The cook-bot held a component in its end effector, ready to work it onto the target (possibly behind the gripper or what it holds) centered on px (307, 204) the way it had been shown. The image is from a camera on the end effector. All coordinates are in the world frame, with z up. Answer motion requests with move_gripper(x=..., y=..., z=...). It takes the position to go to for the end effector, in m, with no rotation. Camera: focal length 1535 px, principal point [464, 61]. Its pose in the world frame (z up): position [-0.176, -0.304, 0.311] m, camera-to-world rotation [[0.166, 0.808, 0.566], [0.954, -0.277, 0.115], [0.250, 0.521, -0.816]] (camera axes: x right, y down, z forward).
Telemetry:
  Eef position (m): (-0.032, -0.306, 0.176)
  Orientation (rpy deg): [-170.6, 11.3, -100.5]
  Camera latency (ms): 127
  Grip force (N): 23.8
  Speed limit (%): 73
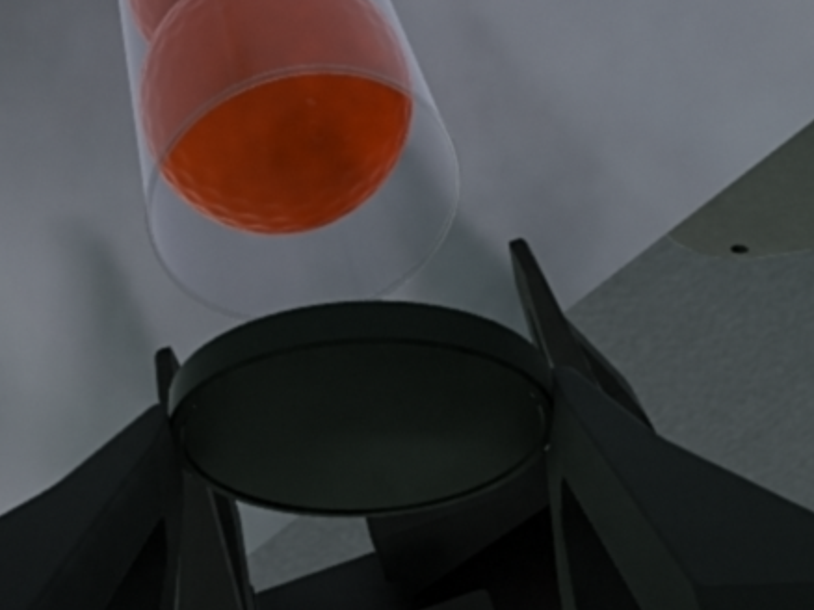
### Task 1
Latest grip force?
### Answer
23.8 N

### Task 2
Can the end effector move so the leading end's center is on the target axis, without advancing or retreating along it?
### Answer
move_gripper(x=-0.032, y=-0.306, z=0.176)
